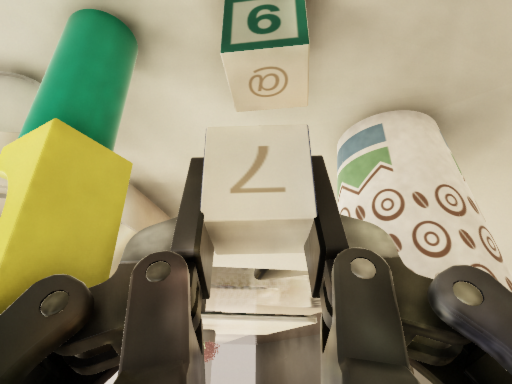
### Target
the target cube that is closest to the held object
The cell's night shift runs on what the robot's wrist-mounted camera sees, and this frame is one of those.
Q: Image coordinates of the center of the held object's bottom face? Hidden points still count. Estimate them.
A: [258, 153]

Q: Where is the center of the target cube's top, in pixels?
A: [268, 82]

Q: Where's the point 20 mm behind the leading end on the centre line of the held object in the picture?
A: [259, 208]

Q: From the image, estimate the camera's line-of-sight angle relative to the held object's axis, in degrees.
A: 56

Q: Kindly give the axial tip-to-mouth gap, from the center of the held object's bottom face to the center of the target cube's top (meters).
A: 0.0303

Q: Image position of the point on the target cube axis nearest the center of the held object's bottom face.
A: [269, 150]

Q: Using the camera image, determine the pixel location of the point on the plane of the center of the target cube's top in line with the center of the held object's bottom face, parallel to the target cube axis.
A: [258, 86]

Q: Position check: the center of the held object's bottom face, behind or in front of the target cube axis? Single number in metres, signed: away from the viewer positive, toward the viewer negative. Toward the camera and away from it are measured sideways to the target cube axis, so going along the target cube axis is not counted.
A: 0.0017

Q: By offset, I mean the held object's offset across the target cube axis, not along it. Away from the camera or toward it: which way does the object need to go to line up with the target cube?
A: toward

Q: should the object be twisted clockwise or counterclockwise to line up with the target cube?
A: counterclockwise

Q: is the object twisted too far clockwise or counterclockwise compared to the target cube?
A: clockwise

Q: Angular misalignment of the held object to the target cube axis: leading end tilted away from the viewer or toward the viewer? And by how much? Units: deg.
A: 0°

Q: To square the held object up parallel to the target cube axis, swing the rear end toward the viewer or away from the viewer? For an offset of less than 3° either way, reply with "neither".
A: neither
